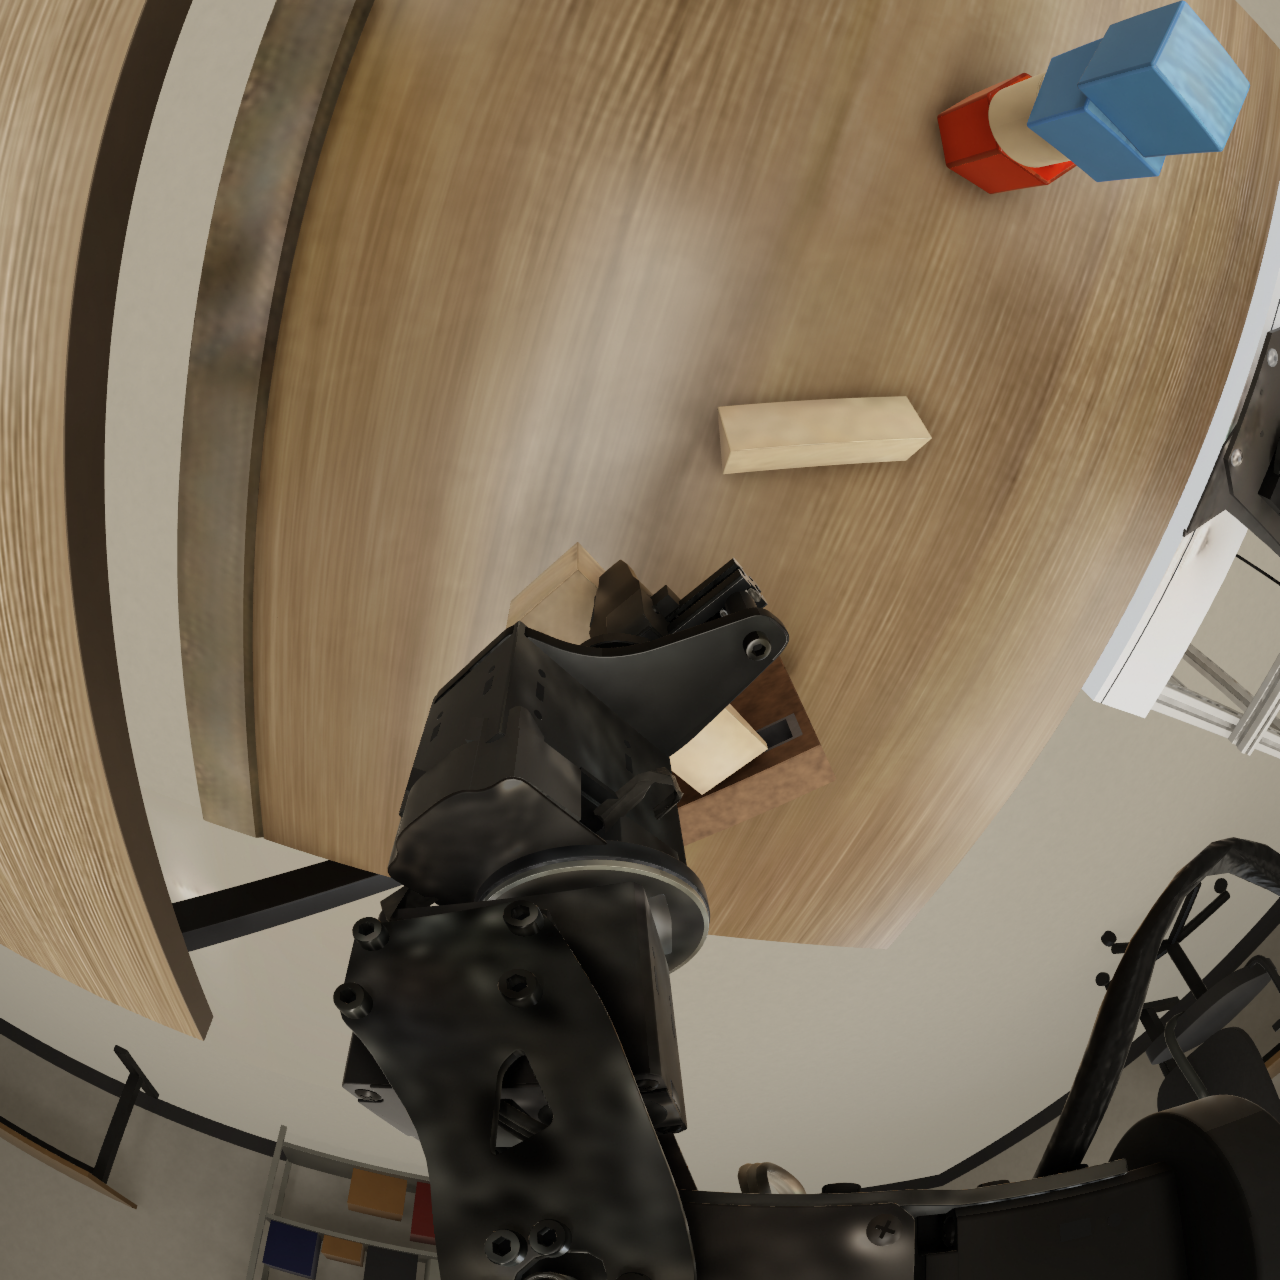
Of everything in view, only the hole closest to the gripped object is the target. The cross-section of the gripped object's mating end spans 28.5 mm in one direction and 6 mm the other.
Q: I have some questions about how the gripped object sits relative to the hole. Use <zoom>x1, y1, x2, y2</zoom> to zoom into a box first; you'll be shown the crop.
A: <zoom>410, 420, 920, 930</zoom>
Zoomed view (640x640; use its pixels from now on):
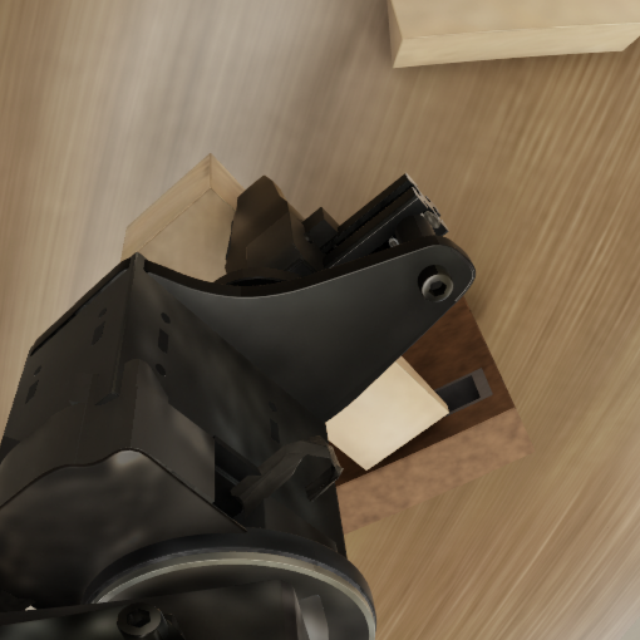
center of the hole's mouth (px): (423, 410)
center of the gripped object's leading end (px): (407, 439)
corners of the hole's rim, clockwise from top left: (368, 422), (471, 375), (480, 397), (374, 446)
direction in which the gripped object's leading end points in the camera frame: [0.66, 0.65, 0.37]
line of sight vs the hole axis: 51°
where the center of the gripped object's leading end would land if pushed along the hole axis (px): (417, 456)
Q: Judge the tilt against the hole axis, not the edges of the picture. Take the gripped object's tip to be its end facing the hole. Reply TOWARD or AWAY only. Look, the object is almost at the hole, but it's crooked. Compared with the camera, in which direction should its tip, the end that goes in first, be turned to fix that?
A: AWAY
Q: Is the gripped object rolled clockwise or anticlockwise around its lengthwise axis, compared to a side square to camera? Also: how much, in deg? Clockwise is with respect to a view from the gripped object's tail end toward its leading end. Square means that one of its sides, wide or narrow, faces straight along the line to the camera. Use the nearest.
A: clockwise, 21°
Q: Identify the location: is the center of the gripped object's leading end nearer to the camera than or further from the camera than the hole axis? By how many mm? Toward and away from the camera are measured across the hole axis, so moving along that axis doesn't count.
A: nearer, 16 mm
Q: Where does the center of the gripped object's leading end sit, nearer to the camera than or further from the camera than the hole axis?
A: nearer
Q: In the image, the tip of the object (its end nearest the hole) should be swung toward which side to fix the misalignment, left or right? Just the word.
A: left
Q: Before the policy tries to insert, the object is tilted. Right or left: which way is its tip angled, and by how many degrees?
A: Right, 13 degrees
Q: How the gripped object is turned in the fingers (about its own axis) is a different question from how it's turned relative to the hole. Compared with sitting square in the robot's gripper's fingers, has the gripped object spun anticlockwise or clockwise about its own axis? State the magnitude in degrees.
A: 0°
